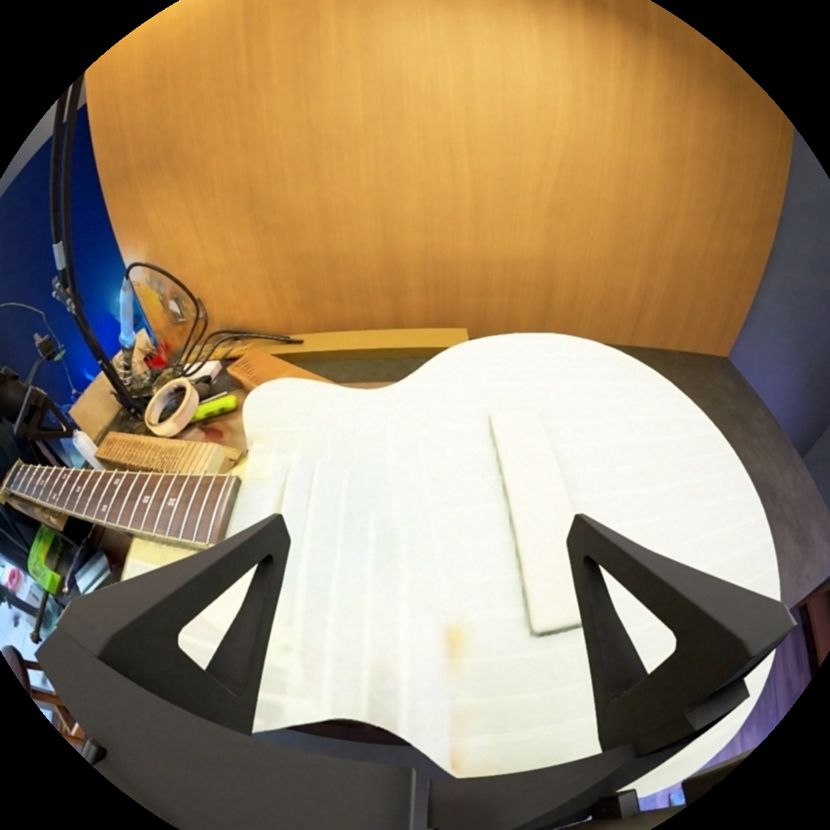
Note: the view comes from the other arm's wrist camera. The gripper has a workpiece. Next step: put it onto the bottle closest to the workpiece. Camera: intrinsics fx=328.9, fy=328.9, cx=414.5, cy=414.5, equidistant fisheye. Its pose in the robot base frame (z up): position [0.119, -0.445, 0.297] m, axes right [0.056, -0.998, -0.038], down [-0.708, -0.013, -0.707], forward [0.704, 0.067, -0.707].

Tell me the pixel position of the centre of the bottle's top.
(74, 432)

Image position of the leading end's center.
(70, 434)

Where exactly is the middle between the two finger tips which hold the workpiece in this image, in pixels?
(71, 432)

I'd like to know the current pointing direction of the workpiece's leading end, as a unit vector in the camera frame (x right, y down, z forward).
[0.05, 0.75, 0.66]

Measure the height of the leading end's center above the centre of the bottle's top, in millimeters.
2.1 mm

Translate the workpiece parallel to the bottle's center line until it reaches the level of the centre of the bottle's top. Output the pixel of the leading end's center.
(71, 435)

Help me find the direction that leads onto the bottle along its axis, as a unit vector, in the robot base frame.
[0.00, 0.00, -1.00]

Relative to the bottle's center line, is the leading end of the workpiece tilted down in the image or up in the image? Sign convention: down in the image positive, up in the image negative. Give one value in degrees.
3

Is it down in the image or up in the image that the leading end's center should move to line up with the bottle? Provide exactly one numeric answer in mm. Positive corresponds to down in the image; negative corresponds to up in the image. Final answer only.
-7.6

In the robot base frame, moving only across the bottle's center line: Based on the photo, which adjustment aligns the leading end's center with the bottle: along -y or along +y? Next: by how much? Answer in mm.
Can't tell exactly from this view: somewhere between 14.0 mm -y and 3.0 mm +y. I'd look again from closer, or from another side.
